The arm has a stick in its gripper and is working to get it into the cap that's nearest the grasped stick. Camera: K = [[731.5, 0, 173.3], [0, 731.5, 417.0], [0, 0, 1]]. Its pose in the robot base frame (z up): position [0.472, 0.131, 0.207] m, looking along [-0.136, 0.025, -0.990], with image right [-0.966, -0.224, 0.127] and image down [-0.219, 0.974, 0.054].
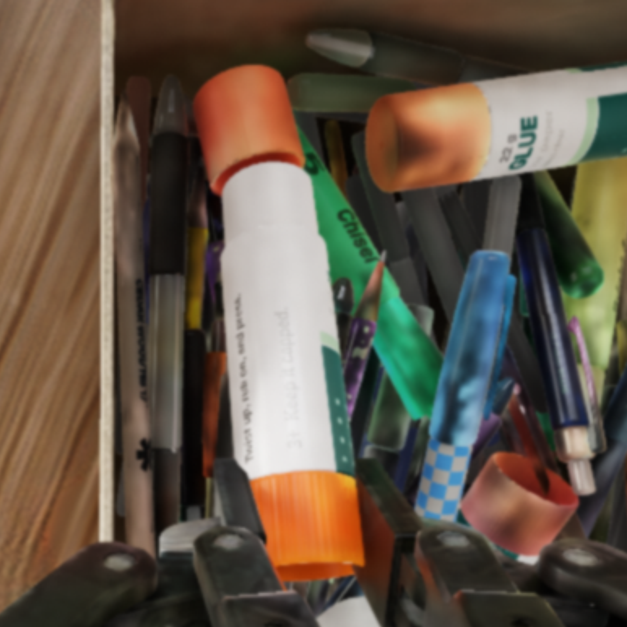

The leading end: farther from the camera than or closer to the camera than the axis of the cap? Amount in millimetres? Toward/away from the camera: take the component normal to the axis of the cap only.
Closer, 7.7 mm
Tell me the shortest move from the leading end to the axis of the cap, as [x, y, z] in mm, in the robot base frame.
[-1.7, 1.1, -7.5]
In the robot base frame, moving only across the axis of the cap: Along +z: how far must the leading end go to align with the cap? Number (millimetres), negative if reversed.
-7.5
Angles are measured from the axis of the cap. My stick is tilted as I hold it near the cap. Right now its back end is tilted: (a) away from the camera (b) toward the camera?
b
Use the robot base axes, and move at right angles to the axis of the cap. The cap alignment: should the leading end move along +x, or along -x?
-x
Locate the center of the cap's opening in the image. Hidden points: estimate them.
(257, 175)
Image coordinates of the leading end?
(266, 192)
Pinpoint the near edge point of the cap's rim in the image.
(252, 156)
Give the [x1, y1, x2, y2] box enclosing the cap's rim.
[214, 151, 301, 197]
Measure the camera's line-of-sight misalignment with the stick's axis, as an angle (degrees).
53°
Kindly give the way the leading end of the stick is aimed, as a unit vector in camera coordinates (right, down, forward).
[-0.04, -0.93, 0.36]
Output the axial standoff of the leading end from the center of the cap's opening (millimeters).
8.6 mm
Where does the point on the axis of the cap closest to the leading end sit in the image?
(264, 205)
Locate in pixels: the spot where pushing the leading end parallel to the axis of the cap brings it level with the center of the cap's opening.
(259, 162)
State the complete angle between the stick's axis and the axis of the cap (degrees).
16°
